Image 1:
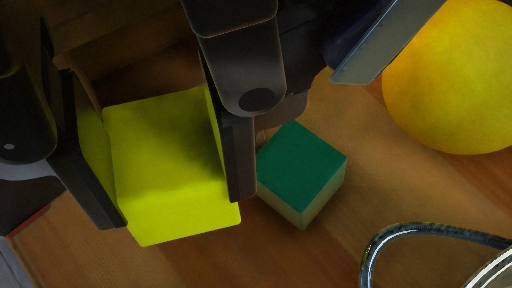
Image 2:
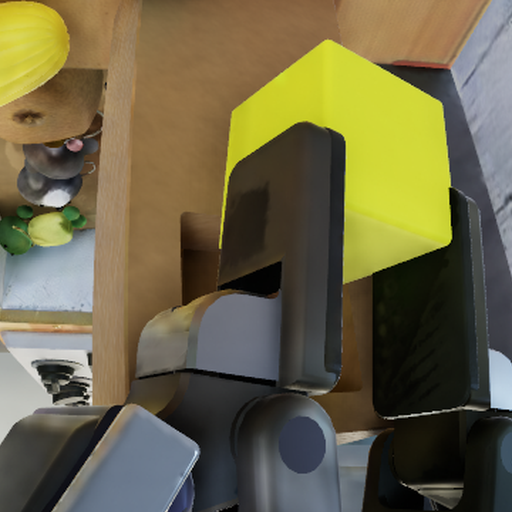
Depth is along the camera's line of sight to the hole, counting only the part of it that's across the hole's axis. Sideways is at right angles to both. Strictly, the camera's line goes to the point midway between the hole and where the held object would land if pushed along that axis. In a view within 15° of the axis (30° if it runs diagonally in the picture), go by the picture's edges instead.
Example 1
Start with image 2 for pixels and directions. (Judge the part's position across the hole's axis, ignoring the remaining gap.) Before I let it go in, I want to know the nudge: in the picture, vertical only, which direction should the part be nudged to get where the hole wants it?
Down
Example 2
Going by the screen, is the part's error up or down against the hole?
The error is up on the screen.
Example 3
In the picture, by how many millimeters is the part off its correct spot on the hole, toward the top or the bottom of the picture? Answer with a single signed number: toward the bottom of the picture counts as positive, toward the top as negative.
-12.6 mm
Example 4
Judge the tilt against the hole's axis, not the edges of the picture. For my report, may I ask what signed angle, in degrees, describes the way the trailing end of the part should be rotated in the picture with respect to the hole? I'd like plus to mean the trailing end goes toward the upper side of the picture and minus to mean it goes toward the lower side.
+12.6°
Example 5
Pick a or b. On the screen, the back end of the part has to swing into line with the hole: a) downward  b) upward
b
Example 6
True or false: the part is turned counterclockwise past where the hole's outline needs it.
False
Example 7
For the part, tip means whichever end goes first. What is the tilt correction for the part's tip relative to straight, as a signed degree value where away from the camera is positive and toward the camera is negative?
+4.8°
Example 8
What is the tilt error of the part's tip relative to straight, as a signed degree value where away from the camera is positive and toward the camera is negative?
-4.8°
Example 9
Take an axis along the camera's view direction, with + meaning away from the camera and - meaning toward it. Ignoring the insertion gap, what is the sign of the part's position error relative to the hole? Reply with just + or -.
+
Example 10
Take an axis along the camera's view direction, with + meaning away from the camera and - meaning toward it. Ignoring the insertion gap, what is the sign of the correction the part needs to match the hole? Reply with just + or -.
-
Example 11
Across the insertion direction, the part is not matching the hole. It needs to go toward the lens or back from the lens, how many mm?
Toward the lens, 14.7 mm.
